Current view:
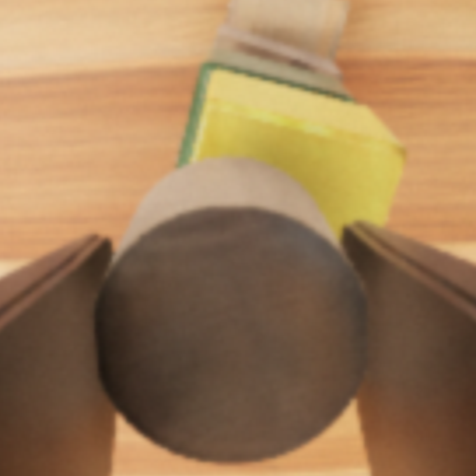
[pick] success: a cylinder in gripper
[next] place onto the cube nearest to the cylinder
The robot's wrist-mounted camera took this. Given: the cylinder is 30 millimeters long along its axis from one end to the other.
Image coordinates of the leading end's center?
(228, 257)
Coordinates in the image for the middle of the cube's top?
(282, 223)
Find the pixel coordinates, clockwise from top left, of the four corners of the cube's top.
(204, 96), (411, 148), (349, 335), (158, 293)
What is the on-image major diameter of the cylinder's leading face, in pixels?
204 px
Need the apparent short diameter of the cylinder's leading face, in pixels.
195 px
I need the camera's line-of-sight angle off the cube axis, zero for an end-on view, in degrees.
20.3°
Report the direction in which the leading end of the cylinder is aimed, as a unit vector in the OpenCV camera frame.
[-0.04, -0.26, 0.96]
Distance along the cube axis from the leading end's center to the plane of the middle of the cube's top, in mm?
2.3 mm
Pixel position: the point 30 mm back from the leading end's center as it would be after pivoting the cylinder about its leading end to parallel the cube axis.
(225, 373)
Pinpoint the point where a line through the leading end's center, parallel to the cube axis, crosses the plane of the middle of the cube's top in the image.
(228, 251)
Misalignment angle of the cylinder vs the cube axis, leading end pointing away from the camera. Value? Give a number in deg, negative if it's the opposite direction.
5.9
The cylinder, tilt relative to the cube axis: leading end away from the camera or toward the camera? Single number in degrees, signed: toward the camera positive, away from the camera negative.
-5.9
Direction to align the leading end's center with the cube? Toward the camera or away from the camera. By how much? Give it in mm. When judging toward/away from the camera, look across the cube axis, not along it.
Toward, 3.6 mm
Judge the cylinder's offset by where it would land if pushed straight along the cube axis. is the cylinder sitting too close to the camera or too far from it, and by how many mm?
too far from the camera, 3.6 mm
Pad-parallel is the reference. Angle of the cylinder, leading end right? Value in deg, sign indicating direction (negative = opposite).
0.0
